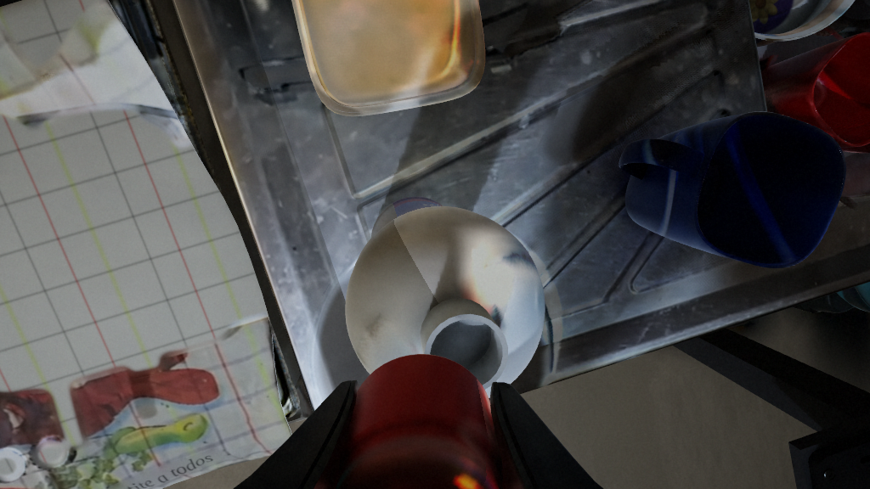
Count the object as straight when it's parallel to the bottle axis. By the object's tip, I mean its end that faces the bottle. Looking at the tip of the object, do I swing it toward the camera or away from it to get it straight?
Away
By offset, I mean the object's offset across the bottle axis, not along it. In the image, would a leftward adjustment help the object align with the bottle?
No
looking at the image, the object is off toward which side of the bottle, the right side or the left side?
the left side
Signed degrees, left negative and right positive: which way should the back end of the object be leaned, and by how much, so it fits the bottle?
+6°
